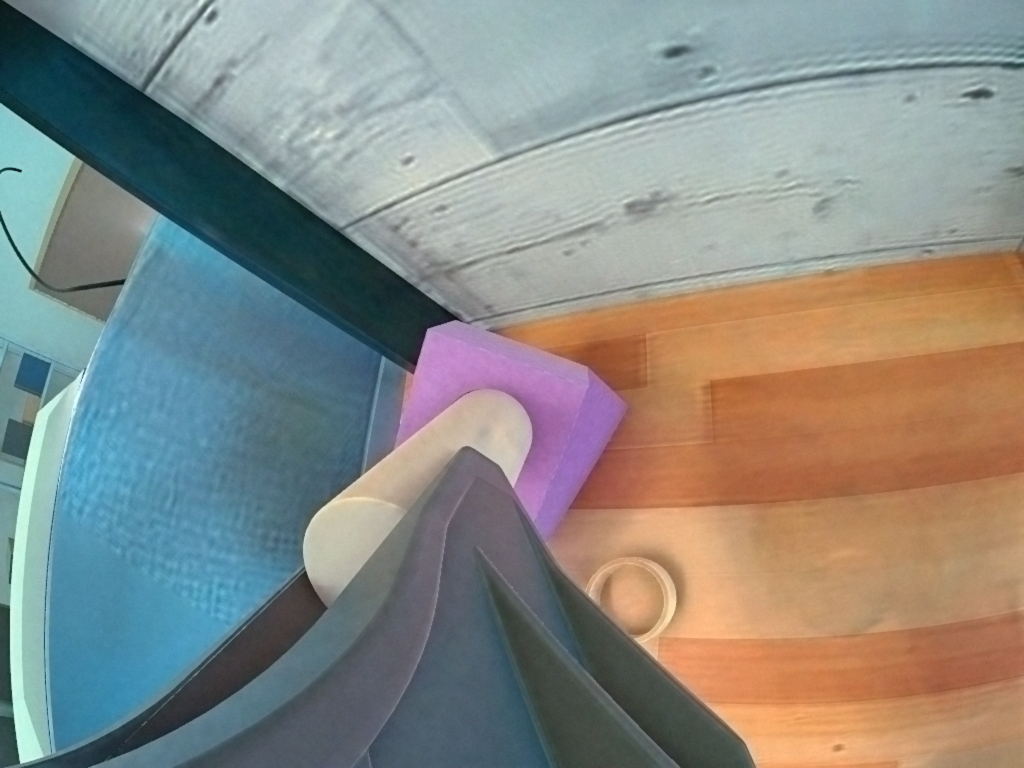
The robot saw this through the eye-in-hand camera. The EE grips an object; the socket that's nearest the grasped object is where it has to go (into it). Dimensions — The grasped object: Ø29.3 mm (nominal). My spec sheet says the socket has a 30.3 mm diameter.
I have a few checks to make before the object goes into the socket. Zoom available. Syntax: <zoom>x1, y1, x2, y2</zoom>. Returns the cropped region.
<zoom>430, 360, 590, 520</zoom>
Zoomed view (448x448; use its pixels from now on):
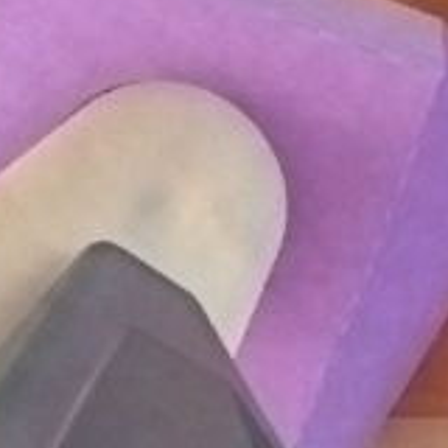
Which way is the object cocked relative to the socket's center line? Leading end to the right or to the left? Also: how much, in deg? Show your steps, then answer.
Leading end at (164, 201)
10 mm back along its center line: (146, 225)
If it were straight, that would be at (148, 227)
The difference has a component of 2.0 px to the left
At about 8.79 px/mm, that's 2.0 / 8.79 = 0.2 mm
Its back end leans asin(0.2 / 10) = 1° that way, so its leading end points to the right
Answer: Right, 1°
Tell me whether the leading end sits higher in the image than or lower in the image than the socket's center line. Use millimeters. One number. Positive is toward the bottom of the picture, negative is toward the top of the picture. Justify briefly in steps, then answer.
Leading end at (164, 201), socket at (156, 204)
Gap along the axis ≈ 2.0 mm
Pushed straight in, it lands at (167, 196)
Its miss has a component of 8.4 px toward the top of the picture
Scale that way ≈ 7.94 px/mm
Offset = 8.4 / 7.94 = 1.1 mm
Answer: -1.1
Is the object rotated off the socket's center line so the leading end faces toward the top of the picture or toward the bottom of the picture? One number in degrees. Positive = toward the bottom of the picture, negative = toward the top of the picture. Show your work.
Leading end at (164, 201)
10 mm back along its center line: (146, 225)
If it were straight, that would be at (148, 227)
The difference has a component of 2.1 px toward the top of the picture
At about 8.48 px/mm, that's 2.1 / 8.48 = 0.2 mm
Its back end leans asin(0.2 / 10) = 1° that way, so its leading end points toward the bottom of the picture
Answer: +1
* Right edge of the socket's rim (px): (282, 209)
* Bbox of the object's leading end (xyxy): [46, 79, 287, 316]
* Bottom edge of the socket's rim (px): (158, 320)
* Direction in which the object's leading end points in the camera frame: [0.16, -0.18, 0.97]
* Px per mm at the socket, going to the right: 8.2
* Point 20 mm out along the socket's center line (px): (121, 259)
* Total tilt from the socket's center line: 2°
